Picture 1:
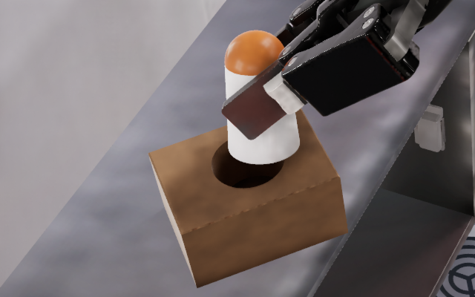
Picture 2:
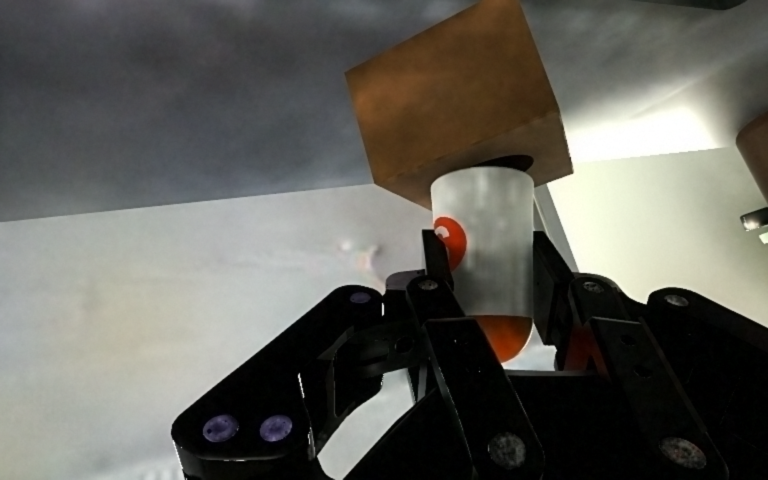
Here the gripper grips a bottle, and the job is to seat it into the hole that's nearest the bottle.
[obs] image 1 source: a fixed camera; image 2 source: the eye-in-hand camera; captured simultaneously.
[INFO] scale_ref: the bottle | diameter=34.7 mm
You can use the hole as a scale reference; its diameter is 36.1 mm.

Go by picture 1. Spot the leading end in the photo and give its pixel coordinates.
(264, 146)

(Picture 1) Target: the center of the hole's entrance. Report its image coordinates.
(248, 160)

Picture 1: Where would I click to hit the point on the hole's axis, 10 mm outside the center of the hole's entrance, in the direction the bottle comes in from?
(244, 146)

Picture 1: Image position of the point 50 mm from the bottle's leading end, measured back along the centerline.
(255, 53)

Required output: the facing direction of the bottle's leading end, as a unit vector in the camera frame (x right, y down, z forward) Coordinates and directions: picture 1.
[0.09, 0.86, 0.51]

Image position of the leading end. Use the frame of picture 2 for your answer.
(481, 185)

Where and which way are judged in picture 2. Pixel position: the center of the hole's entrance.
(484, 177)

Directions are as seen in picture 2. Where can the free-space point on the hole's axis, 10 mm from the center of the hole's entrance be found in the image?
(492, 202)

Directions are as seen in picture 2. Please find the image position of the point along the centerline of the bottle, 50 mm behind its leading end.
(486, 332)

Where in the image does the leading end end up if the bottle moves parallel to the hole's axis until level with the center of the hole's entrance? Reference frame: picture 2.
(476, 172)

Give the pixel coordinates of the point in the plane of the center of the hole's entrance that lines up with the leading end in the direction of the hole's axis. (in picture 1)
(265, 153)

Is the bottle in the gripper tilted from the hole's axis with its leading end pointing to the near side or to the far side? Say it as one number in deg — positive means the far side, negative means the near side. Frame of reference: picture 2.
+6.2

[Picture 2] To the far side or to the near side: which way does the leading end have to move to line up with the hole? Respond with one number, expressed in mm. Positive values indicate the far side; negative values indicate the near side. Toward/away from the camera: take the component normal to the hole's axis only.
+9.2

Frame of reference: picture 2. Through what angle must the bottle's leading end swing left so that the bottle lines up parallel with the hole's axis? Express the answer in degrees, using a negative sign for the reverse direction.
+14.4

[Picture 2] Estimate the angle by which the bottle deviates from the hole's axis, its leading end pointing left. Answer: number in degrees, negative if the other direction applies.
-14.4

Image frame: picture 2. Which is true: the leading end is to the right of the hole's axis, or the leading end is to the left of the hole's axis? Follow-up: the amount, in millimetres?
Left, 2.0 mm

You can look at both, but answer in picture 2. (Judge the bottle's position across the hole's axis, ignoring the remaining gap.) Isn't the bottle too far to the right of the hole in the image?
No

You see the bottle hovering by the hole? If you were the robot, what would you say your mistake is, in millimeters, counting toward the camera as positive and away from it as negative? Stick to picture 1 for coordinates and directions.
-2.3 mm

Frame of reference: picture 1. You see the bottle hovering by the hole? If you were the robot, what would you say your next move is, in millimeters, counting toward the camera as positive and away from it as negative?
+2.3 mm

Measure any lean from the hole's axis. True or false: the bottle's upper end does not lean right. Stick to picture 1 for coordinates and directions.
false

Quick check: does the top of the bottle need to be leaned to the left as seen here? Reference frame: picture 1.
Yes.
